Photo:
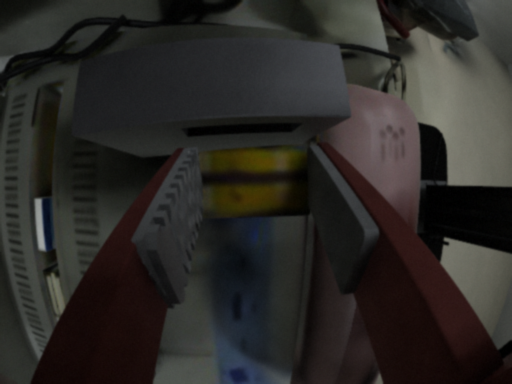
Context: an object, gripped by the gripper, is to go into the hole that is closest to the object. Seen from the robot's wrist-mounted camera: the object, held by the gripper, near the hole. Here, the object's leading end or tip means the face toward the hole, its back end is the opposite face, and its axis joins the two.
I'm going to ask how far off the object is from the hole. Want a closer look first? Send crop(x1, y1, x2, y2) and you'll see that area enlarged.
crop(130, 70, 350, 290)
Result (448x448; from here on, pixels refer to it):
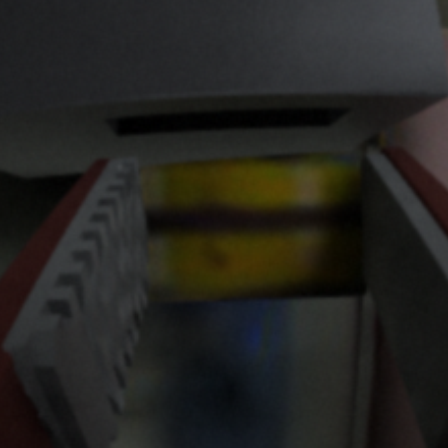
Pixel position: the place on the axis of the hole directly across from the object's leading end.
(229, 160)
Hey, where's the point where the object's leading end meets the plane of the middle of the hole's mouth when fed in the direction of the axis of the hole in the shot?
(247, 119)
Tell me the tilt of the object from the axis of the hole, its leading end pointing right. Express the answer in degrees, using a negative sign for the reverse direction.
0
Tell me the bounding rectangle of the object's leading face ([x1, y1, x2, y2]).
[137, 149, 361, 170]
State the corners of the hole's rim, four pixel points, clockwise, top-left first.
(102, 118), (352, 108), (329, 126), (117, 136)
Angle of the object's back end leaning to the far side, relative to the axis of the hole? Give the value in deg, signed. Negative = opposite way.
+3
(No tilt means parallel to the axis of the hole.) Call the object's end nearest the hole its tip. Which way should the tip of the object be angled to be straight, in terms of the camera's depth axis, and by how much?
Away from the camera, 3°
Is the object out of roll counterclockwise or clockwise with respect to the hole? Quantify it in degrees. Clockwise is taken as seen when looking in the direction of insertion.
9° counterclockwise
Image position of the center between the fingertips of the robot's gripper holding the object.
(252, 210)
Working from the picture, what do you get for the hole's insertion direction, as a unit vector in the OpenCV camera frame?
[-0.06, -1.00, -0.04]
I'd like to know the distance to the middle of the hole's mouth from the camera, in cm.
7.9 cm
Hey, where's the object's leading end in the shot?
(249, 159)
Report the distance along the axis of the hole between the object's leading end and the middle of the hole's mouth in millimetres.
6.8 mm
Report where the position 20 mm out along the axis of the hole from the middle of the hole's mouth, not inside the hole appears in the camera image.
(234, 242)
